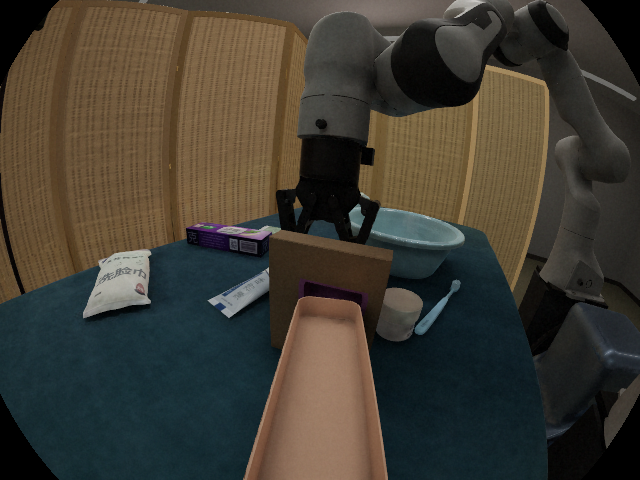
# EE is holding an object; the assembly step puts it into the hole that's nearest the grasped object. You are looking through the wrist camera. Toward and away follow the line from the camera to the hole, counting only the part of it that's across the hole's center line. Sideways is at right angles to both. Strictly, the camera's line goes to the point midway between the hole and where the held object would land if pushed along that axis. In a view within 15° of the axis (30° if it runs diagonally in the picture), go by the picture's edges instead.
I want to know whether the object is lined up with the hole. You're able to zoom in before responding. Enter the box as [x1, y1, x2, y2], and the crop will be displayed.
[140, 180, 440, 480]
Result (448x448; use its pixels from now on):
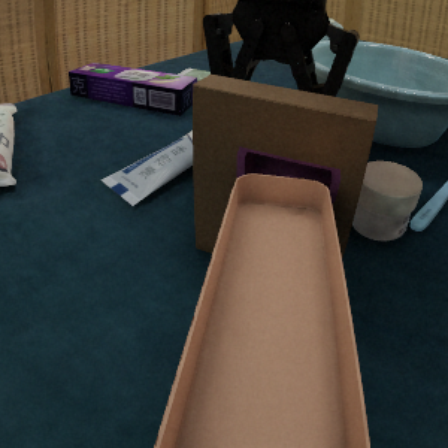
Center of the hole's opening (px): (286, 176)
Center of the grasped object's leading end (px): (281, 190)
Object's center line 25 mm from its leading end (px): (279, 215)
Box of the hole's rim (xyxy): [243, 150, 333, 200]
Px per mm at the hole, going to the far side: 1.4
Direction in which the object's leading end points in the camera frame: [0.06, -0.23, 0.97]
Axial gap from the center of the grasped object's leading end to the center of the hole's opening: 11.8 mm
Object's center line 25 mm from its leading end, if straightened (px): (266, 216)
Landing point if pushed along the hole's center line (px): (287, 179)
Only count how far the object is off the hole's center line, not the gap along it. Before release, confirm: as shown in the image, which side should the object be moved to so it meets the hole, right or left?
Left
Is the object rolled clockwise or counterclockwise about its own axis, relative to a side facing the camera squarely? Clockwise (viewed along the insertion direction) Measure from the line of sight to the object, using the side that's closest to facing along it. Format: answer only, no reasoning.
Clockwise
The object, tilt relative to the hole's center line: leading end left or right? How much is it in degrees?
12° left
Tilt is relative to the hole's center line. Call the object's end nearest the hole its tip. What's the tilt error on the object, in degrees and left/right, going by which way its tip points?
12° left
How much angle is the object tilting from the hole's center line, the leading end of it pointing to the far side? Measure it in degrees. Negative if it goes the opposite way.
10
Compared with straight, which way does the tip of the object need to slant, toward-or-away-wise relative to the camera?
Toward the camera
